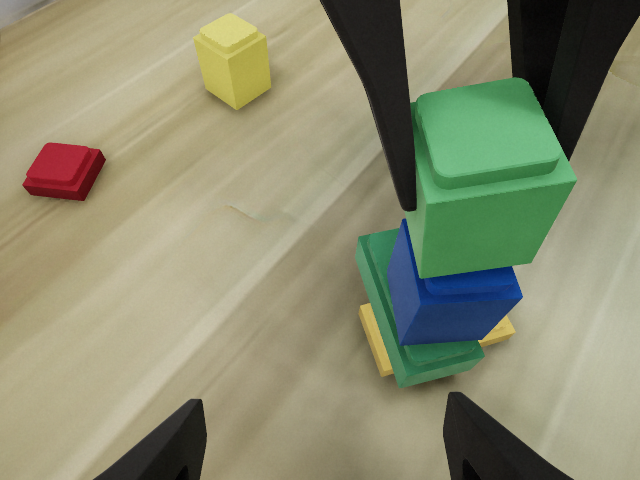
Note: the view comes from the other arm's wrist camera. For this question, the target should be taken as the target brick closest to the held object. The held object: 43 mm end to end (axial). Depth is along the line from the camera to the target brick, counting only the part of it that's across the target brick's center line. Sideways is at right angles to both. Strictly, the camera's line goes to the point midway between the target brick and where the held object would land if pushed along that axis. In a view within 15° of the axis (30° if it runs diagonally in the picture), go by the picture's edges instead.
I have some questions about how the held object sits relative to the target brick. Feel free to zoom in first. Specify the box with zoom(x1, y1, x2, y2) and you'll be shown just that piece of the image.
zoom(340, 130, 610, 400)
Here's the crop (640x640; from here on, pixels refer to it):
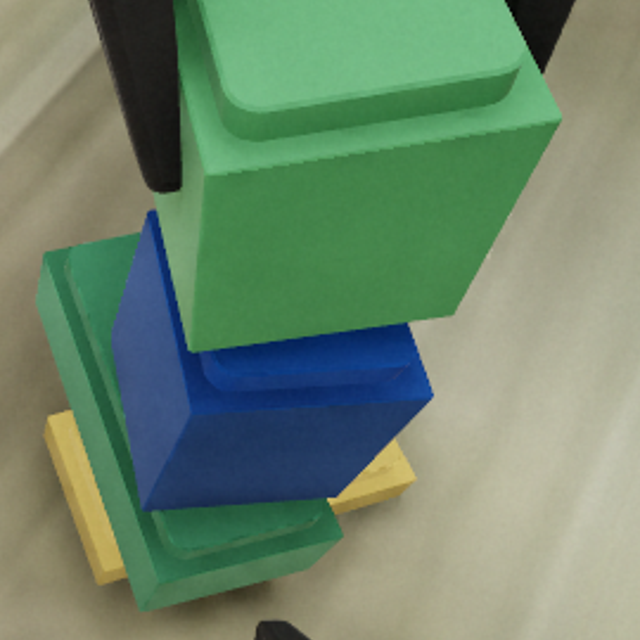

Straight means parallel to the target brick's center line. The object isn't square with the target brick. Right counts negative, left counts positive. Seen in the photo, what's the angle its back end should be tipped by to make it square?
-7°

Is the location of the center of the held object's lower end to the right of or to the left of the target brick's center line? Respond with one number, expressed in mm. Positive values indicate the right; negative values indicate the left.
-3.8

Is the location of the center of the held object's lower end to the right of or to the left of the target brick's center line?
left

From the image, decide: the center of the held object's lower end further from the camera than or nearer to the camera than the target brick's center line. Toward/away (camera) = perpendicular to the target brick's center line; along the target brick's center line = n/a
further

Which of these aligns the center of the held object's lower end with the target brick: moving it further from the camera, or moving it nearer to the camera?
nearer

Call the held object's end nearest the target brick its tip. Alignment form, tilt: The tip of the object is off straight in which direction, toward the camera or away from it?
The tip is off straight by 6° away from the camera.

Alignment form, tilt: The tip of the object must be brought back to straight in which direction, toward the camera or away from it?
The tip must be brought back 6° toward the camera.
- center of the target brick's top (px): [294, 280]
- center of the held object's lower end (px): [287, 228]
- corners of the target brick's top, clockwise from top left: [174, 203], [363, 192], [425, 364], [216, 378]
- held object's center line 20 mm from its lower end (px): [308, 134]
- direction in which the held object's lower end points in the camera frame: [0.15, 0.51, 0.85]
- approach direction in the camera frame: [-0.01, 0.54, 0.84]
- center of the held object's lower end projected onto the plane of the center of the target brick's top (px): [276, 250]
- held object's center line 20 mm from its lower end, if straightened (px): [337, 129]
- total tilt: 10°
